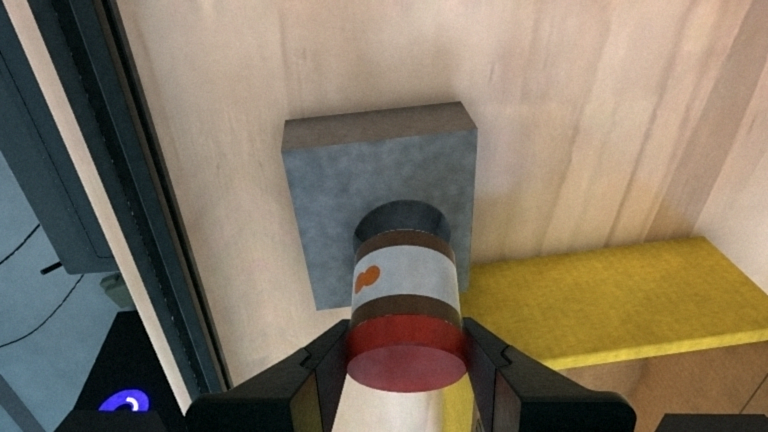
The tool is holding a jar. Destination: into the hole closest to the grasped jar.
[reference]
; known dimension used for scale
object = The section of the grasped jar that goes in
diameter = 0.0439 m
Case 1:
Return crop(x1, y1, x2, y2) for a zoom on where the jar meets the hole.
crop(230, 150, 490, 410)
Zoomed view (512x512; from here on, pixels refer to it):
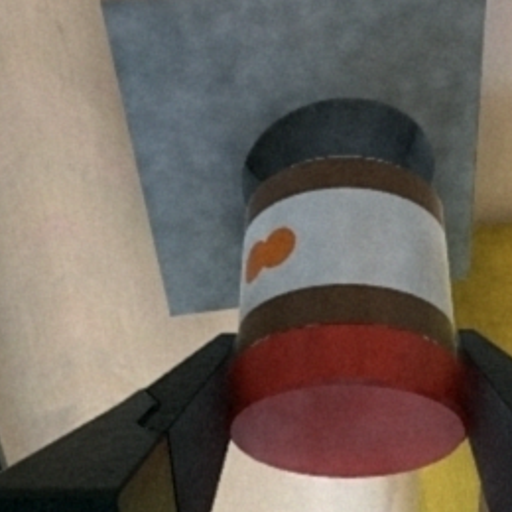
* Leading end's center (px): (343, 211)
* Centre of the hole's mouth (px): (338, 178)
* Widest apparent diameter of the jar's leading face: 191 px
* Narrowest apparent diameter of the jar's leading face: 111 px
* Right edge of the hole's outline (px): (434, 156)
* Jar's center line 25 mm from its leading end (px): (345, 309)
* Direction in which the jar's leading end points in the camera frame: [0.02, -0.76, 0.65]
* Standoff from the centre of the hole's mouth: 8 mm
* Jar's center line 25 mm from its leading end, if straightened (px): (362, 292)
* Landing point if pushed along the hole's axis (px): (339, 189)

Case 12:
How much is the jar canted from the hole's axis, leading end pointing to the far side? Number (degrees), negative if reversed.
-11

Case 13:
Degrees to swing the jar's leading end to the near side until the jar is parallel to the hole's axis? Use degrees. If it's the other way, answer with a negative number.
-11

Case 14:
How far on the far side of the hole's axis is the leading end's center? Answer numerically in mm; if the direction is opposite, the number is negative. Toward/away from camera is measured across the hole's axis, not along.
3
